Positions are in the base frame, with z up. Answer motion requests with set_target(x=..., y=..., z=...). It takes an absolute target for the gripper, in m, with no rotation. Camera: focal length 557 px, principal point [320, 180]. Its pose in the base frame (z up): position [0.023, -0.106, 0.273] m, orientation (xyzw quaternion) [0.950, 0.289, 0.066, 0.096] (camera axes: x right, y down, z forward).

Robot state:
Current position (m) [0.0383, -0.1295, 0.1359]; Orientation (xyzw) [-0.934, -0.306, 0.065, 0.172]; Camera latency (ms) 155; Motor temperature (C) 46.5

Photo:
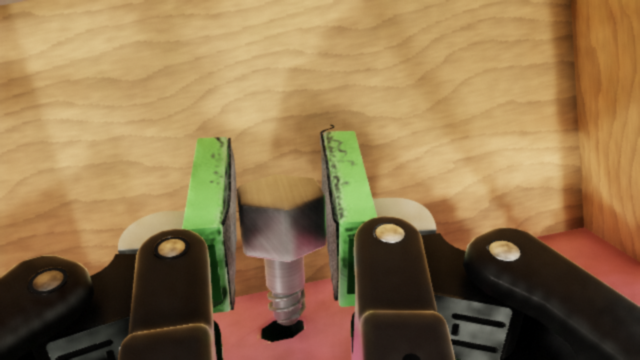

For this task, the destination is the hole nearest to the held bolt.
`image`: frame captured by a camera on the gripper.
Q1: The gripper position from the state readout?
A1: [0.0383, -0.1295, 0.1359]
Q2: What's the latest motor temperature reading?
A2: 46.5 C
